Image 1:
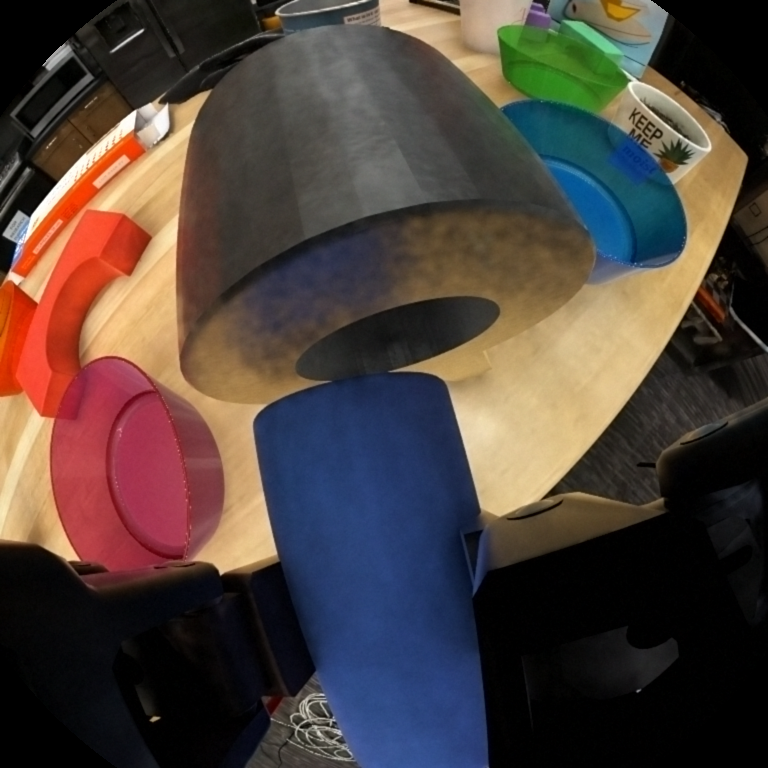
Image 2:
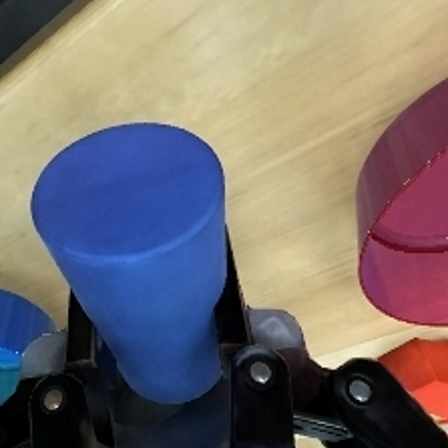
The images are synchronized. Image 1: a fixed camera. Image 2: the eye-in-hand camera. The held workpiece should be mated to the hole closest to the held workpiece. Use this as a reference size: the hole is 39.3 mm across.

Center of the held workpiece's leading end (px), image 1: [350, 407]
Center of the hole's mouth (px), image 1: [400, 346]
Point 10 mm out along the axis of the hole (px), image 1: [415, 398]
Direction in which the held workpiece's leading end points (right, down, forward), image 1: [-0.23, -0.93, 0.28]
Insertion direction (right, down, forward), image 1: [-0.27, -0.95, 0.17]
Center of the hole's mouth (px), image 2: [142, 373]
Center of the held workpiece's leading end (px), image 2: [173, 351]
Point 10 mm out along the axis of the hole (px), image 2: [135, 359]
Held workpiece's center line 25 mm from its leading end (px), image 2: [162, 315]
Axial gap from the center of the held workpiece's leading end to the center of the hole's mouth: 7.8 mm
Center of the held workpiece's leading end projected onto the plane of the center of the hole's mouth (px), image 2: [176, 362]
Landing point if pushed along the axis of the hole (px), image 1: [340, 369]
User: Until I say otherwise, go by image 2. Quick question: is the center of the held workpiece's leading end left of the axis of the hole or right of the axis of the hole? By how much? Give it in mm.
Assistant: 12.8 mm right
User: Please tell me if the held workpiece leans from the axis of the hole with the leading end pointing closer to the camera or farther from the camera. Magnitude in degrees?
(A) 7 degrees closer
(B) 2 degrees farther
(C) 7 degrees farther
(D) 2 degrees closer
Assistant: C
